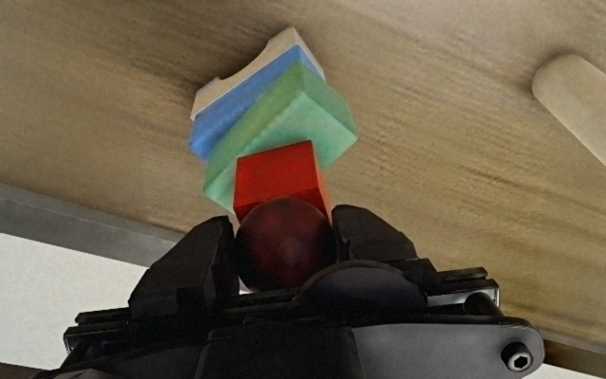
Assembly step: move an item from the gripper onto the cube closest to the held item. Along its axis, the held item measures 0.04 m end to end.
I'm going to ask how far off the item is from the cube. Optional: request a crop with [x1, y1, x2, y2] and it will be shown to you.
[190, 160, 380, 350]
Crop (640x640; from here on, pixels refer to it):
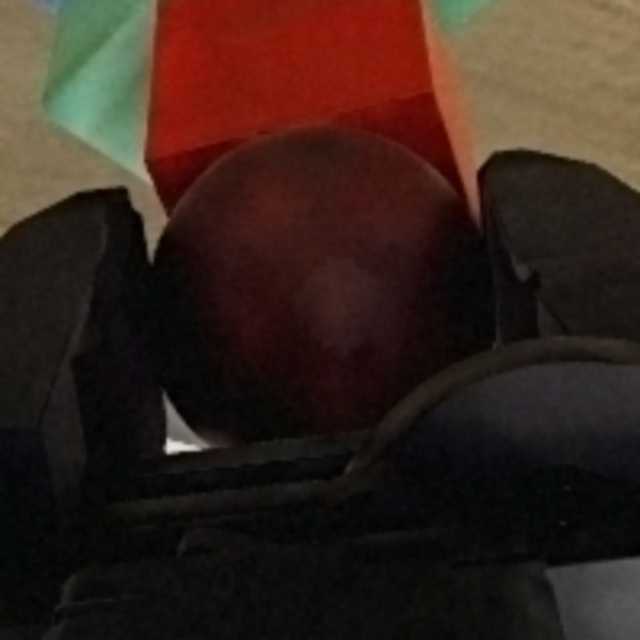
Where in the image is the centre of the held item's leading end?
[318, 243]
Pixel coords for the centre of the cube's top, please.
[323, 233]
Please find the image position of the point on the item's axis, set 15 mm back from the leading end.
[324, 347]
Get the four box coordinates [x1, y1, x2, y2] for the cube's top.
[130, 84, 501, 364]
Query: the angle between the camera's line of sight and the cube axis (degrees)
42 degrees
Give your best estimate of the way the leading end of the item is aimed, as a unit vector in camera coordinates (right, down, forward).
[-0.07, -0.55, 0.83]
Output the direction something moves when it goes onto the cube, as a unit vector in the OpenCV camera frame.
[-0.06, -0.60, 0.79]
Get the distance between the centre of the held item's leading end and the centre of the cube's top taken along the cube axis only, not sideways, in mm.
1.6 mm
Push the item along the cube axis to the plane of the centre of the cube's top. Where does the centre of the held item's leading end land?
[317, 232]
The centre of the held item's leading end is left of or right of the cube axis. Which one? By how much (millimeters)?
left, 0.6 mm
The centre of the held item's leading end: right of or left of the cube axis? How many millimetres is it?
left, 0.6 mm
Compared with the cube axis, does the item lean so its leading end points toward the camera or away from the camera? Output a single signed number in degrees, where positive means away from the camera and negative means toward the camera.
4
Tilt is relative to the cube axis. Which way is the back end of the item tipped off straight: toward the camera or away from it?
The back end is tipped toward the camera.
